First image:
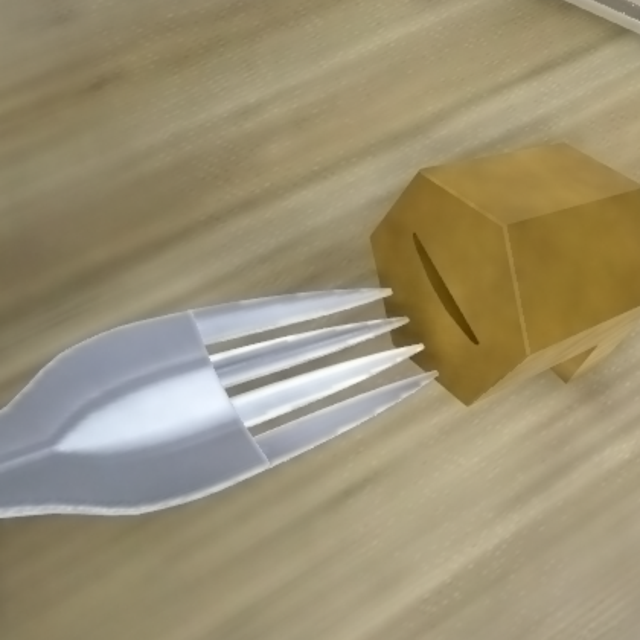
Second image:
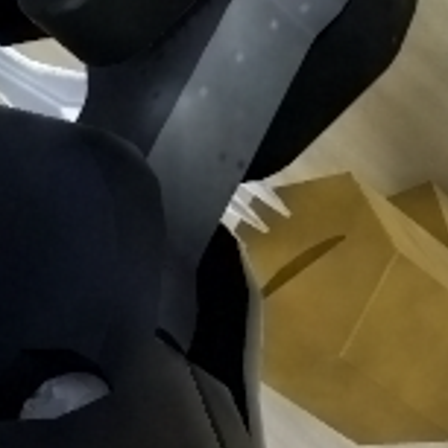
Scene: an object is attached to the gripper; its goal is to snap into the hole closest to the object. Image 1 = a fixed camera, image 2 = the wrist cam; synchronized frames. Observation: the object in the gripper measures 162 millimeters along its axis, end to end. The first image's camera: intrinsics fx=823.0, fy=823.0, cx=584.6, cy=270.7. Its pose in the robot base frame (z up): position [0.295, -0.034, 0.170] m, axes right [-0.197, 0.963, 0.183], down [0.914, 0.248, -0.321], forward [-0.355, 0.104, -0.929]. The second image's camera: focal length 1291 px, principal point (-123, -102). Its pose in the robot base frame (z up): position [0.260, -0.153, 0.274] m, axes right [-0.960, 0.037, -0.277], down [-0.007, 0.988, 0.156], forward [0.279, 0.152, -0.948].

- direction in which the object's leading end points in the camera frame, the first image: [0.61, -0.19, 0.77]
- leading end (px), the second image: (256, 240)
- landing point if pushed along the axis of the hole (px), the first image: (432, 325)

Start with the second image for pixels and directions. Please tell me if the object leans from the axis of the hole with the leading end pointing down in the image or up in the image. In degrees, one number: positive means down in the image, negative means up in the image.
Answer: -1
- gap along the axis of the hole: 3.8 mm
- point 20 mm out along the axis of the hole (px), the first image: (345, 323)
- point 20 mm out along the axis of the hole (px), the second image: (228, 219)
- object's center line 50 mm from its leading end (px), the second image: (91, 126)
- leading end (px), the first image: (416, 331)
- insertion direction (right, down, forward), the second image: [0.73, 0.56, 0.39]

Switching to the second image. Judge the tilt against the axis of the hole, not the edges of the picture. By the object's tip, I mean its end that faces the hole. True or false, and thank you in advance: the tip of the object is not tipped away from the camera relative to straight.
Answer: False

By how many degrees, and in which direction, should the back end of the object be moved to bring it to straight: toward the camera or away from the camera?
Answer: 4°, away from the camera
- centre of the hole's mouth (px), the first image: (442, 291)
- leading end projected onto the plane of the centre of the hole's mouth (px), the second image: (268, 249)
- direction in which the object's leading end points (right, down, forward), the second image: [0.72, 0.53, 0.45]
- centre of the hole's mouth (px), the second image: (294, 267)

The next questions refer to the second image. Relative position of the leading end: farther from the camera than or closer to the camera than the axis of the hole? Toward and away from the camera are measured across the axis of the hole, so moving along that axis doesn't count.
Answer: farther

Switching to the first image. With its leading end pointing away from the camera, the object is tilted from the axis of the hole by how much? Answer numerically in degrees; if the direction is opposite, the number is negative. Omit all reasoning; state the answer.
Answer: 3

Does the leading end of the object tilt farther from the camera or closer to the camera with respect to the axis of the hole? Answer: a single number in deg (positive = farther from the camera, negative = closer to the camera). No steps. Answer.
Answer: 3
